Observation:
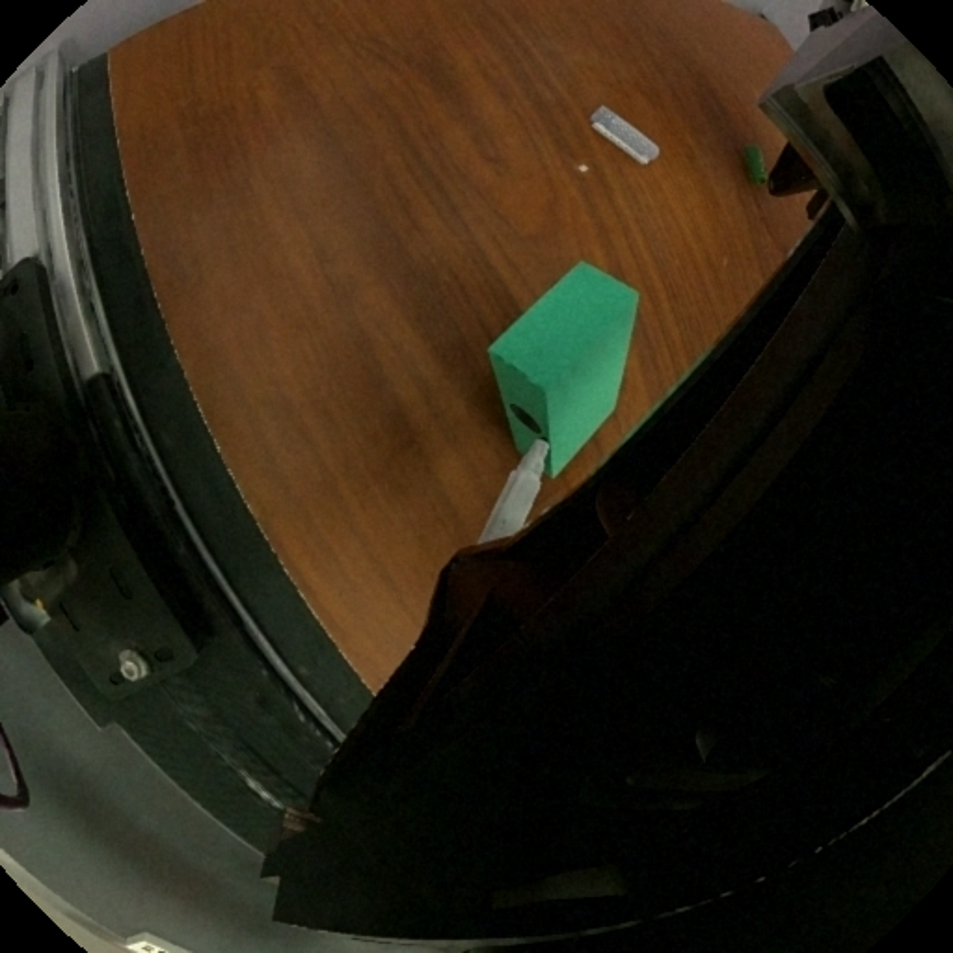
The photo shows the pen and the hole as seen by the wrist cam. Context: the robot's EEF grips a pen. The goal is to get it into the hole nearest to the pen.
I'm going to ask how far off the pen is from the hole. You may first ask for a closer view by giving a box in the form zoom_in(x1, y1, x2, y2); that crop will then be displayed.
zoom_in(430, 370, 620, 560)
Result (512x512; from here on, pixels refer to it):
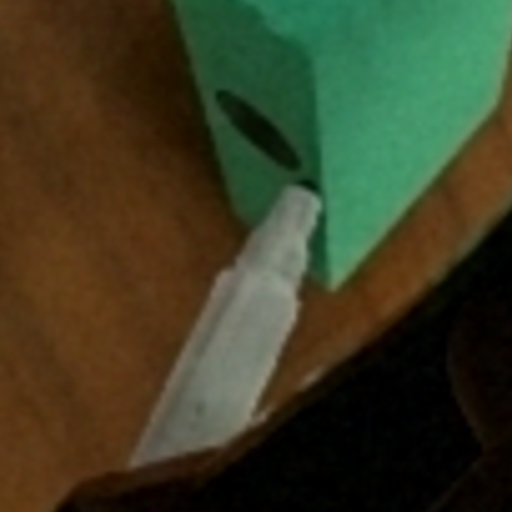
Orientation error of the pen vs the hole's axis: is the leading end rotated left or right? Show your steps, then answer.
Leading end at (309, 180)
30 mm back along its center line: (205, 406)
If it were straight, that would be at (137, 368)
The difference has a component of 72.7 px right
At about 8.9 px/mm, that's 72.7 / 8.9 = 8.2 mm
Its back end leans asin(8.2 / 30) = 16° that way, so its leading end points left
=> Left
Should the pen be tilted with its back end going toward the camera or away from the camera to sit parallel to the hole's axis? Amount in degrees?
Away, 12 deg
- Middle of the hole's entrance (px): (257, 130)
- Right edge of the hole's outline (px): (293, 163)
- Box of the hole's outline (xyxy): [220, 94, 294, 164]
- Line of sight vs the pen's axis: 64 deg
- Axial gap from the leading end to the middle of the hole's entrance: 2.4 mm
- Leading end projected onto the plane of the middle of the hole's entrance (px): (323, 166)
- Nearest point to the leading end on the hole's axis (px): (244, 143)
